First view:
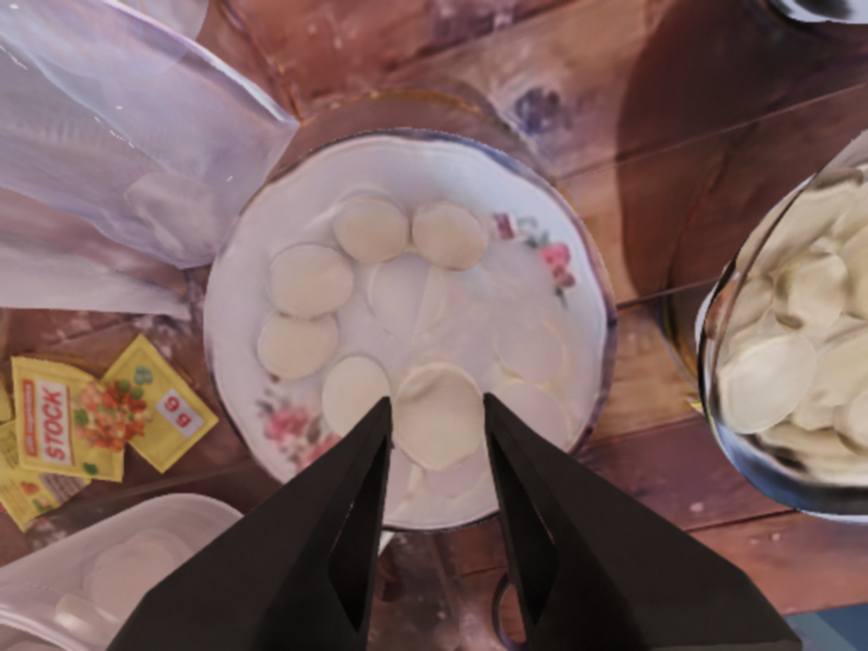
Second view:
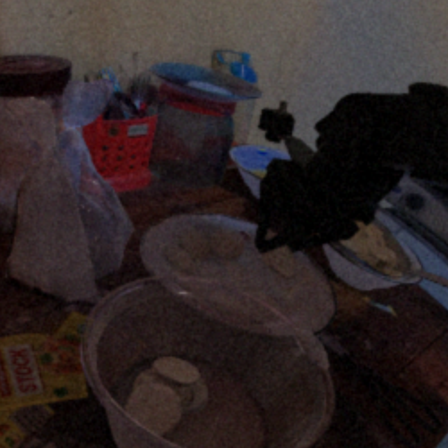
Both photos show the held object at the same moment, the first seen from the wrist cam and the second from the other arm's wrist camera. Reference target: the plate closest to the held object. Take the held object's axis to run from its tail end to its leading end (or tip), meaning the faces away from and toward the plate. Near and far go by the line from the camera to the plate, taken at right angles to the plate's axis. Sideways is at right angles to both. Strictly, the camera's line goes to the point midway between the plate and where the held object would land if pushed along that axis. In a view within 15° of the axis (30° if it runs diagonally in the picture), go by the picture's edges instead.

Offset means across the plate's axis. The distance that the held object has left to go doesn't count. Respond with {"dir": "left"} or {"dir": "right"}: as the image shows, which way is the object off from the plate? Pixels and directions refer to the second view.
{"dir": "right"}
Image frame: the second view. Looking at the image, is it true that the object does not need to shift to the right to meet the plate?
Yes
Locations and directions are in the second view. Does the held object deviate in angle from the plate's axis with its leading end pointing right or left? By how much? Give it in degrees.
13° left
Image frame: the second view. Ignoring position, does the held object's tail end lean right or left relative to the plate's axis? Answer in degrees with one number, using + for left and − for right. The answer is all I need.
-13
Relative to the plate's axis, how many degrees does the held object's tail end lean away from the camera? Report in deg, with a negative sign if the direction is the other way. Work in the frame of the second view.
-14
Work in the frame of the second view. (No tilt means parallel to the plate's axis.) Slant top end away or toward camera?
away
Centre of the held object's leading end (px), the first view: (438, 417)
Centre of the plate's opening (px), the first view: (404, 364)
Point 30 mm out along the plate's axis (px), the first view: (392, 384)
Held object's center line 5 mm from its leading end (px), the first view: (437, 427)
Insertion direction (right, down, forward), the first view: [0.05, -0.14, 0.99]
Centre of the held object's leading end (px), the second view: (275, 255)
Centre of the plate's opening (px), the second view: (245, 269)
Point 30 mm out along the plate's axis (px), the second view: (253, 247)
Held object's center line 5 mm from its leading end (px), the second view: (277, 253)
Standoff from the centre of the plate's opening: 29.0 mm
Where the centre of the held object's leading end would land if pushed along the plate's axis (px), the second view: (267, 276)
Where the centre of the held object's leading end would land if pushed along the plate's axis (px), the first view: (439, 391)
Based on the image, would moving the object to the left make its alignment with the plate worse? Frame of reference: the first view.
No
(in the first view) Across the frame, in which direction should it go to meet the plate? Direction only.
left
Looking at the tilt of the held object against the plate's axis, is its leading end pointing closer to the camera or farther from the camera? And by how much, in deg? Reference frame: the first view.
19° closer
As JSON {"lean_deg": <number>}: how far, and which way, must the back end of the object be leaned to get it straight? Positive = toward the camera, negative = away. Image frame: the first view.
{"lean_deg": 19}
